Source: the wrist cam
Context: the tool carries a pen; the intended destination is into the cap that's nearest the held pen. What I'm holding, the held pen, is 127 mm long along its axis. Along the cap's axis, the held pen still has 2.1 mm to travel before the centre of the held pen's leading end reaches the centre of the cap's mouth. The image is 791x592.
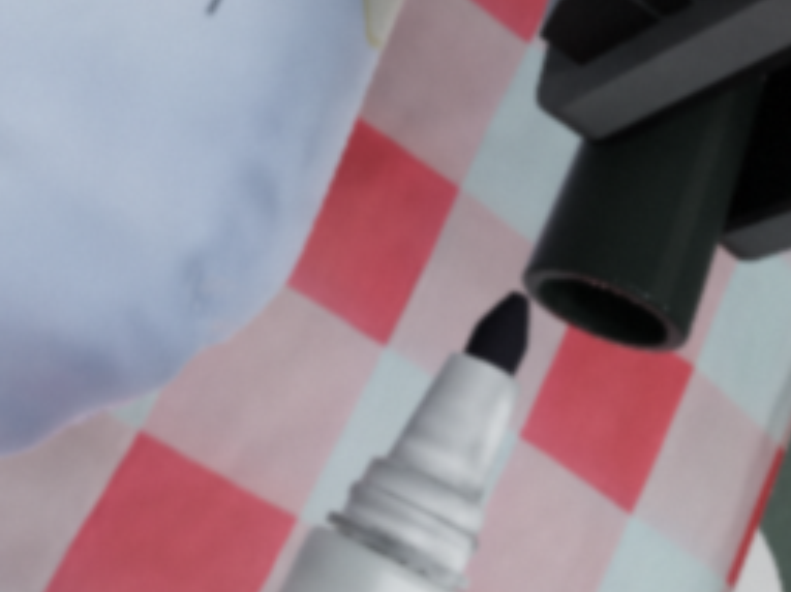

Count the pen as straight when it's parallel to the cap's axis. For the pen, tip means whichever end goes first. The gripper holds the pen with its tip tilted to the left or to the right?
The tip is tilted to the right.
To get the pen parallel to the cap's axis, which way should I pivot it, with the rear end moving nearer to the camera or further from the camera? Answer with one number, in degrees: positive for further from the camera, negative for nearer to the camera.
-4
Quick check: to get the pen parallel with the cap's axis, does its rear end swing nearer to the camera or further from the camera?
nearer
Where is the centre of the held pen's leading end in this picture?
(521, 295)
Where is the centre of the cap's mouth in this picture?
(602, 312)
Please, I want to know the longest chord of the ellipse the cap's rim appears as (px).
138 px
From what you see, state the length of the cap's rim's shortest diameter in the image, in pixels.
44 px
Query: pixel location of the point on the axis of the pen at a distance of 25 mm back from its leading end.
(400, 546)
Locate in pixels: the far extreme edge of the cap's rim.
(593, 331)
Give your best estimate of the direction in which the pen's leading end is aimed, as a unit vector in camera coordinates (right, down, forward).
[0.45, -0.89, -0.04]
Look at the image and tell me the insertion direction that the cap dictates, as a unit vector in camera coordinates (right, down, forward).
[0.41, -0.91, 0.04]
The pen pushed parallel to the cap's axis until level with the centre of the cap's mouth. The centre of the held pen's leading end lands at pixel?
(529, 274)
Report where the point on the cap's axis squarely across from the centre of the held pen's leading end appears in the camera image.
(594, 333)
